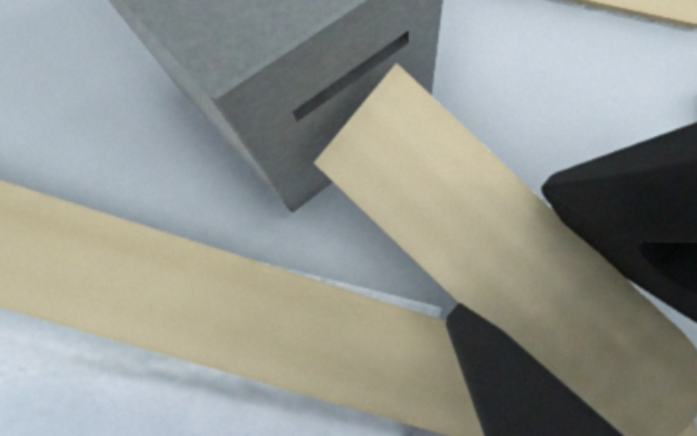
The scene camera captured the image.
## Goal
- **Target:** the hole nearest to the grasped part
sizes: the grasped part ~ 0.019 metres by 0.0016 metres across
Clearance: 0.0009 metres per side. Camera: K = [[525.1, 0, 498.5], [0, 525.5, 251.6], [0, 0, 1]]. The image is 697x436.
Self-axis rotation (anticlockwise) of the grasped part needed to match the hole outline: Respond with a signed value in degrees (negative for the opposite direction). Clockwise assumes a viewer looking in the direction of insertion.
-25

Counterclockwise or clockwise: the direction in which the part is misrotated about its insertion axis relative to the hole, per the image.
counterclockwise

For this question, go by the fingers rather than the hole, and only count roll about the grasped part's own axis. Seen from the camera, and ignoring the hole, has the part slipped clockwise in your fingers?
No

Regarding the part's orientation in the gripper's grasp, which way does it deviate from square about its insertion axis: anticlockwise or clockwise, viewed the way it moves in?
Anticlockwise

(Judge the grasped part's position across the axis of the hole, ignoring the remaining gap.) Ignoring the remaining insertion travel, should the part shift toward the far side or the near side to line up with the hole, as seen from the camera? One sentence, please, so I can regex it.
It should shift toward the near side.

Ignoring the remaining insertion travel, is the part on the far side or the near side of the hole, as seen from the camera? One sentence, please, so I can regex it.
It is on the far side.

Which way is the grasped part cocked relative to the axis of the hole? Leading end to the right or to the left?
left

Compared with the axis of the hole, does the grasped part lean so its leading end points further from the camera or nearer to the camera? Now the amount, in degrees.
1° further
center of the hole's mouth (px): [353, 75]
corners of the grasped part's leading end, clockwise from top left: [396, 63], [400, 66], [318, 163], [313, 162]
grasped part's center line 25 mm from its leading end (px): [479, 231]
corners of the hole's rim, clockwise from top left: [292, 111], [408, 29], [408, 43], [296, 122]
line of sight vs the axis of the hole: 65°
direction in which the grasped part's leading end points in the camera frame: [-0.72, -0.69, 0.05]
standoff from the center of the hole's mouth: 3.6 mm
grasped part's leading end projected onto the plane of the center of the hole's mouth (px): [340, 97]
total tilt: 4°
